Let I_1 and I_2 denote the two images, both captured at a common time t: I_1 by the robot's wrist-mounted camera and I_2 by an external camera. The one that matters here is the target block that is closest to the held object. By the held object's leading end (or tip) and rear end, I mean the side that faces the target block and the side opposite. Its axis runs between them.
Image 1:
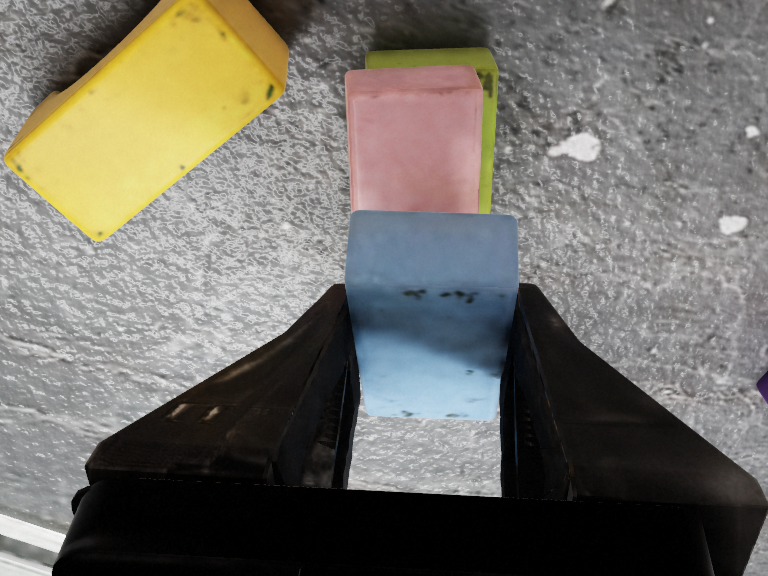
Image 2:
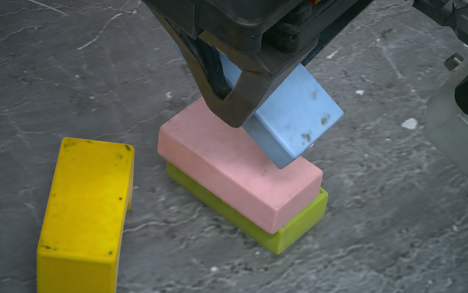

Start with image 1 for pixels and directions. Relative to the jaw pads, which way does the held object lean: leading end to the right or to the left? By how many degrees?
0°

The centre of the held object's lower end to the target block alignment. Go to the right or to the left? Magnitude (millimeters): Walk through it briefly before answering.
Leading end at (432,294), target block at (416,215)
Gap along the axis ≈ 32.6 mm
Pushed straight on, it lands at (416,215)
Its miss has a component of 0.3 px to the right
Scale that way ≈ 4.35 px/mm
Offset = 0.3 / 4.35 = 0.1 mm
Answer: 0.1 mm left

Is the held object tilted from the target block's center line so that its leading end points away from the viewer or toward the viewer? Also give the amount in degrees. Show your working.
If it were straight, the held object would be seen about 35° from end-on
It's seen about 61° from end-on
Its rear end leans 61 - 35 = 26° away from the viewer, so its leading end points toward the viewer
Answer: 26° toward

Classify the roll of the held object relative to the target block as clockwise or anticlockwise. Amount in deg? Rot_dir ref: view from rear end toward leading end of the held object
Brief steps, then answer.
Across its leading end, its midline runs from (361,291) to (505,296)
Matched to the target block, that would run from (361,290) to (505,297)
So it's rolled about 1° anticlockwise
Answer: 1° anticlockwise

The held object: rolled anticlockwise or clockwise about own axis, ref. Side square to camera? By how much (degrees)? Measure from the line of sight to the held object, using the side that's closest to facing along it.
1° anticlockwise

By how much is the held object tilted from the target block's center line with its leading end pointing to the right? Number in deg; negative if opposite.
12

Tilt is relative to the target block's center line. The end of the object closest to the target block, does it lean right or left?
It leans right.
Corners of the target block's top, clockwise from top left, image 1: (345,93), (485,86), (476,319), (357,326)
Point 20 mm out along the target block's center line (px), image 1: (425,261)
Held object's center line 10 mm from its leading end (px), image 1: (431,339)
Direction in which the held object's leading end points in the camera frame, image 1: [0.06, -0.87, 0.48]
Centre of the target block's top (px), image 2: (240,148)
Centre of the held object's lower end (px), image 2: (250,86)
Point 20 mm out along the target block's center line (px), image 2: (246,111)
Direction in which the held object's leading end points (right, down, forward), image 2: [-0.35, 0.30, 0.89]
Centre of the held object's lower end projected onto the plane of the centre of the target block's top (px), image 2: (240,148)
